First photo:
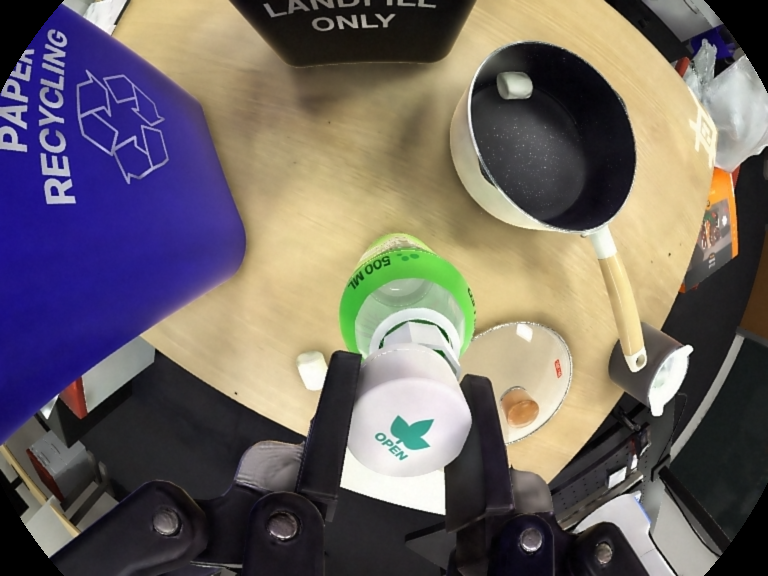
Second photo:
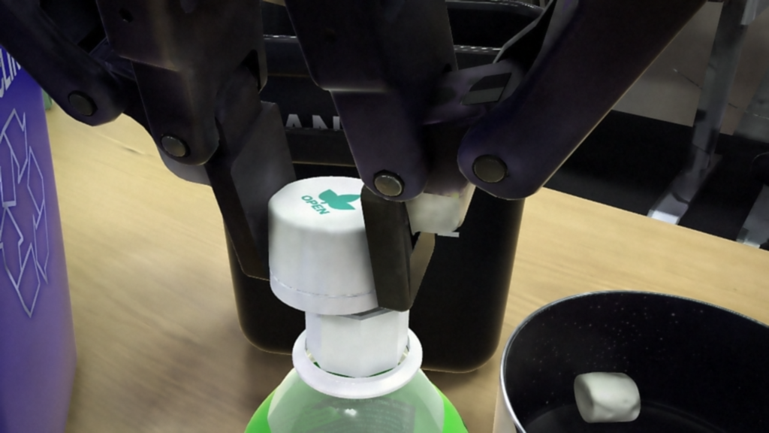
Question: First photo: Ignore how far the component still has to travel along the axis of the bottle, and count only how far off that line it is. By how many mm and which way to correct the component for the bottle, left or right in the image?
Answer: 5.4 mm right

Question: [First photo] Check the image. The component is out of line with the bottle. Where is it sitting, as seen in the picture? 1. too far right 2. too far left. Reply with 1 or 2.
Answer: 2

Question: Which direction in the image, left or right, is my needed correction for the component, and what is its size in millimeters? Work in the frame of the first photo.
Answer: Right, 5.4 mm

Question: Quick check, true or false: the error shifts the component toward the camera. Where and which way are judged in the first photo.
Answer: False

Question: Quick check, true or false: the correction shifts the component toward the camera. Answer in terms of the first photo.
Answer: True

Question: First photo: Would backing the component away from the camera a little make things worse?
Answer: Yes

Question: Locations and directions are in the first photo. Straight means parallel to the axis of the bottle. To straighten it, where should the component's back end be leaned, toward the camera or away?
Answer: It should be leaned away from the camera.
